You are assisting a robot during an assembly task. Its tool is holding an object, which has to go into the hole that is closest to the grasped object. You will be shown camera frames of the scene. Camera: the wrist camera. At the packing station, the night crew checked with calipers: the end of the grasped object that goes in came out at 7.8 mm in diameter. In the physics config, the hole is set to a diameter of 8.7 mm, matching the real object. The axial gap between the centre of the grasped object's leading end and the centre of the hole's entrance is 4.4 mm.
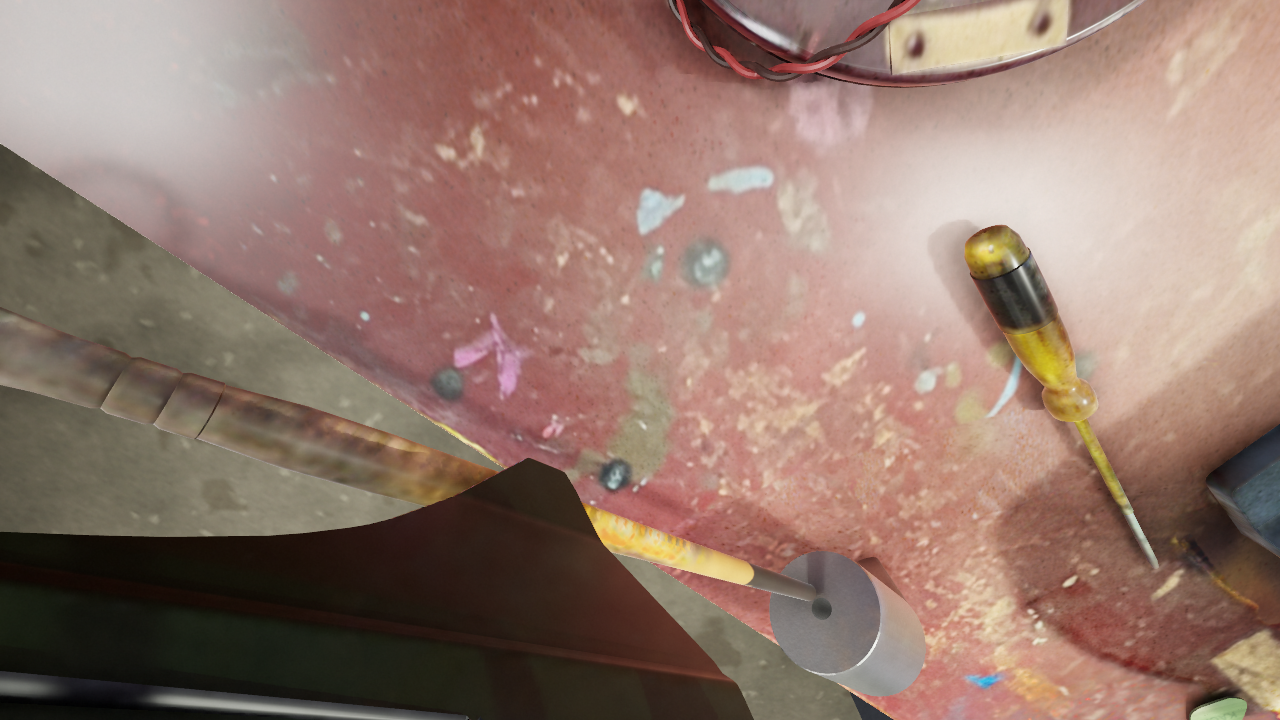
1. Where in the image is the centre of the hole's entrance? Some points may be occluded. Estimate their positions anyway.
(821, 608)
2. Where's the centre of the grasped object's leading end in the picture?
(811, 593)
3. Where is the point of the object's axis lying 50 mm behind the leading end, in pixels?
(746, 573)
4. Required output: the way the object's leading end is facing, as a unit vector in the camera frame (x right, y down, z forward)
[0.68, 0.41, 0.61]
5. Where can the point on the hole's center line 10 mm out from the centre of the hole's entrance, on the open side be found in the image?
(811, 602)
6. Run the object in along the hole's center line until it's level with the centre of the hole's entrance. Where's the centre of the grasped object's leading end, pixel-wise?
(815, 595)
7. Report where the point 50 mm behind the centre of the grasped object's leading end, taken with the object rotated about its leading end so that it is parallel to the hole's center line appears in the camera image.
(753, 558)
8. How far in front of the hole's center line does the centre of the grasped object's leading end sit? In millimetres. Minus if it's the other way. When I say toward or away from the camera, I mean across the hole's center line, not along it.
-4.7
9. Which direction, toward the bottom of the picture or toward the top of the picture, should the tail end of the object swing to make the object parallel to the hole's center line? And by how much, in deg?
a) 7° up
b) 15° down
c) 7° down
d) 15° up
a
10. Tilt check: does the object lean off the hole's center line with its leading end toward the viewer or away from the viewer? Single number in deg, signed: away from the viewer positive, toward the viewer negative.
0
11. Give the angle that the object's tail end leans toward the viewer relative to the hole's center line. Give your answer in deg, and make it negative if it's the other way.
0
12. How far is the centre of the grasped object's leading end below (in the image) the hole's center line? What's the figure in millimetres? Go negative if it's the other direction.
-3.3
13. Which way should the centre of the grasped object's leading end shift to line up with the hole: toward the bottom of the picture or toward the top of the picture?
Down
